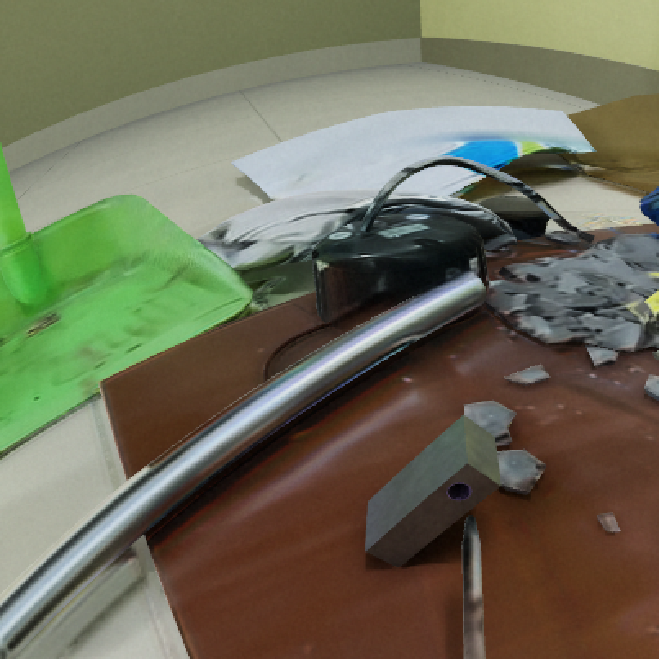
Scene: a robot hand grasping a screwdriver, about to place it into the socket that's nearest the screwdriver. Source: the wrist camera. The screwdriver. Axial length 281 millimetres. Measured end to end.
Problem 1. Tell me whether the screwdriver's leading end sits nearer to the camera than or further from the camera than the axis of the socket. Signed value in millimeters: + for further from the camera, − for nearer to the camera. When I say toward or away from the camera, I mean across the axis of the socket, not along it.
-2.9
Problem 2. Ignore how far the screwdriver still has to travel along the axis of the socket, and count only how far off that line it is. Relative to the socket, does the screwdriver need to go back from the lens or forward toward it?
Back from the lens, 2.9 mm.
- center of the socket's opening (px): x=459, y=491
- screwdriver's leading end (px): x=470, y=518
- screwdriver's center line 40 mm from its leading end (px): x=476, y=614
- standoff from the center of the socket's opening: 17.5 mm
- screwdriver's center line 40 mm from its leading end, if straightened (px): x=478, y=611
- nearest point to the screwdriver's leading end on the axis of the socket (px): x=461, y=525
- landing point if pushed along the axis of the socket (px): x=467, y=485
